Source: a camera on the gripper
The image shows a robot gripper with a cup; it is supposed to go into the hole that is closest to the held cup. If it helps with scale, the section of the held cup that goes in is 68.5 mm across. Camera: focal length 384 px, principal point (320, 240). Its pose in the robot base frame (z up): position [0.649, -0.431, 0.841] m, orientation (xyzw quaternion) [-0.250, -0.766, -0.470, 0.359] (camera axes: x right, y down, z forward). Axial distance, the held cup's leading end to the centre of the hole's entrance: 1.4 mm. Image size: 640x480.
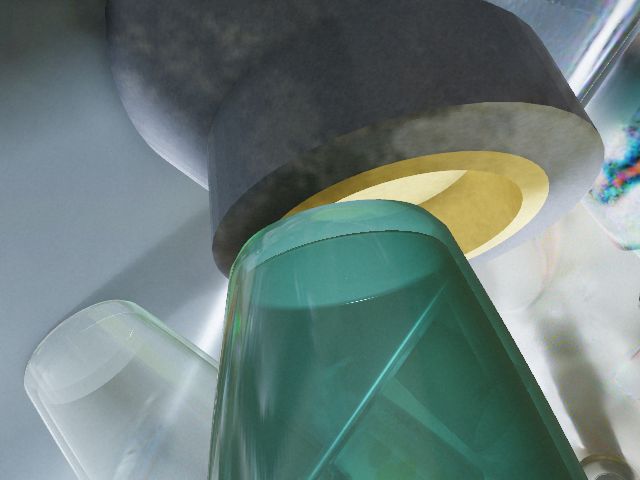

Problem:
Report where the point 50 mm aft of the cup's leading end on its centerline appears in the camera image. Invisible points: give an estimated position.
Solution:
(378, 448)
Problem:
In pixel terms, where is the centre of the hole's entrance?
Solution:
(399, 241)
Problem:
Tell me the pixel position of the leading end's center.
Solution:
(337, 250)
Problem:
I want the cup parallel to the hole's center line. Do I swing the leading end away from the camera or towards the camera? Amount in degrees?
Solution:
Away, 1 degree
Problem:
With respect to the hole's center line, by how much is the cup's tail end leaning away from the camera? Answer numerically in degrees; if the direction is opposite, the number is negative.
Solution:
1
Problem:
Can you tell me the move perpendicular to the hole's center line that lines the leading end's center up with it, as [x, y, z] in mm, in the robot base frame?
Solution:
[-14.0, 4.6, 12.6]
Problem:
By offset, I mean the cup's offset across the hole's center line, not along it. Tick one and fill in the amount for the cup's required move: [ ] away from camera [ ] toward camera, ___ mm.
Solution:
Away from camera, 8 mm
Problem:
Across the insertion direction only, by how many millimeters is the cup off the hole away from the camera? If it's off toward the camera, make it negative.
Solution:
-8 mm
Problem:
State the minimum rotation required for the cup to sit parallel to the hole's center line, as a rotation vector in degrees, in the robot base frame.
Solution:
[1, 0, -1]
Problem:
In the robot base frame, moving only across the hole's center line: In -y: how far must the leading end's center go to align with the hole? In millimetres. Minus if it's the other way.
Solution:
-5
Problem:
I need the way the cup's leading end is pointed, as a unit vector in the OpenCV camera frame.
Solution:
[-0.17, -0.90, 0.41]
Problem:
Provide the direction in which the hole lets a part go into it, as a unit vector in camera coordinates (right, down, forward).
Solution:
[-0.17, -0.89, 0.42]
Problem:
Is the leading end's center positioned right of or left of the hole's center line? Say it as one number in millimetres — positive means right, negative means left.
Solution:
-18
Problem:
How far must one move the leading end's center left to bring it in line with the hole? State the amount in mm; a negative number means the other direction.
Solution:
-18
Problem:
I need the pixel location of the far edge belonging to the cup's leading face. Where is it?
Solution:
(350, 278)
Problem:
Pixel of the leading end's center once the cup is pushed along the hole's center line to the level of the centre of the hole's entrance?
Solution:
(336, 246)
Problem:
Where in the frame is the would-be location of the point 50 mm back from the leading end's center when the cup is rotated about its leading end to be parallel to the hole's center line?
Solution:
(379, 448)
